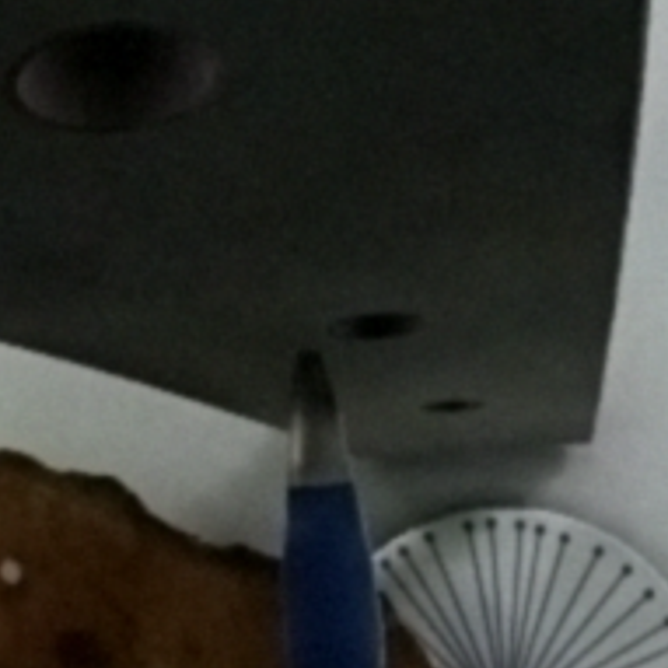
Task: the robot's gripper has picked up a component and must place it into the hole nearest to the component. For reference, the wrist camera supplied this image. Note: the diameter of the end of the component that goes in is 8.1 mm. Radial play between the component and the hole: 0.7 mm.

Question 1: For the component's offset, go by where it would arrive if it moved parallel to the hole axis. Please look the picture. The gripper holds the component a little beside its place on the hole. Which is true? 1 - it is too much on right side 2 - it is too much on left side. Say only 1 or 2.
2

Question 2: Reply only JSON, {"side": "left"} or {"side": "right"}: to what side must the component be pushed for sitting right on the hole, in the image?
{"side": "right"}

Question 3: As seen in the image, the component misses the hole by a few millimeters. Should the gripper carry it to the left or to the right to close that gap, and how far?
To the right, 7.8 mm

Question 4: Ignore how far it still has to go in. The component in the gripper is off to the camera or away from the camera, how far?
Away from the camera, 3.4 mm.

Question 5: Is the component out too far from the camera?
Yes

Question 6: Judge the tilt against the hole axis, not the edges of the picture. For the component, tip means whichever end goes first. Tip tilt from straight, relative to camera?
7° toward the camera.

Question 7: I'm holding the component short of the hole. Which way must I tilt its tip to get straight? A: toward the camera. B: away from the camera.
B
